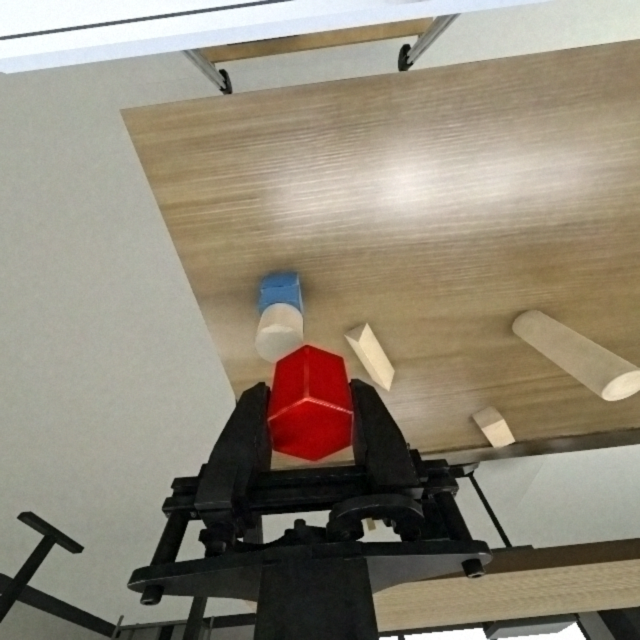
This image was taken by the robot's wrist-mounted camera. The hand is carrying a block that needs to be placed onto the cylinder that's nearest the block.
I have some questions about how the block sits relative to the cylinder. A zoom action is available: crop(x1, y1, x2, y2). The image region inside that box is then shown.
crop(210, 270, 410, 470)
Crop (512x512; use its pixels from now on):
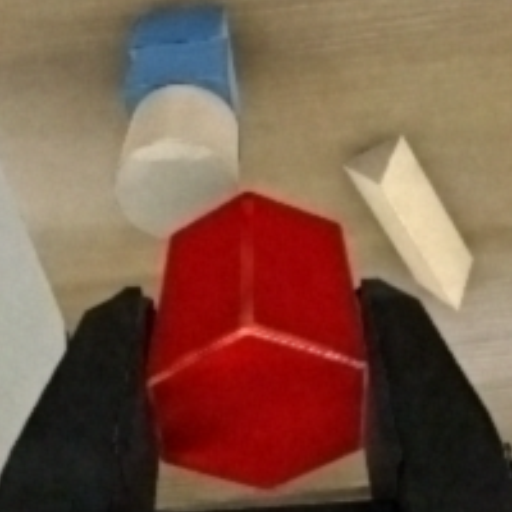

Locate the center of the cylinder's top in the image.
[175, 193]

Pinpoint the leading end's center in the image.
[257, 266]

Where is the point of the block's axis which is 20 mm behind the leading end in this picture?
[258, 331]

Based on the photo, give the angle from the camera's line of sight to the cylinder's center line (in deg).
36.4

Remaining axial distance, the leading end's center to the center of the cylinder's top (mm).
14 mm

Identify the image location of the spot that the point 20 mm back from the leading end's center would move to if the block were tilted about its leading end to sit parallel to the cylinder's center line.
[258, 334]

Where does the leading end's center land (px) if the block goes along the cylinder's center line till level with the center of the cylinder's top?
[257, 227]

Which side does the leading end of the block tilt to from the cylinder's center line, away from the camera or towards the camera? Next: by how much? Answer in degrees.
2.4 degrees away

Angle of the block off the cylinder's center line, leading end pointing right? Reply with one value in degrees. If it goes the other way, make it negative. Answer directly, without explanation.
0.7

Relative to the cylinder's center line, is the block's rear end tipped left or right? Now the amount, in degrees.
0.7 degrees left

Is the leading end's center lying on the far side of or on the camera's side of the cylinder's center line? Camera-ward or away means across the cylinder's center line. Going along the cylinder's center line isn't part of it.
far side

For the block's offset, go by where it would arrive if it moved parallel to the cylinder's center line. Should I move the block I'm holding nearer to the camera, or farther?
I should move it nearer.

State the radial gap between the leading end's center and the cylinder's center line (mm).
22

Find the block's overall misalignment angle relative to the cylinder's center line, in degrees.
2.5
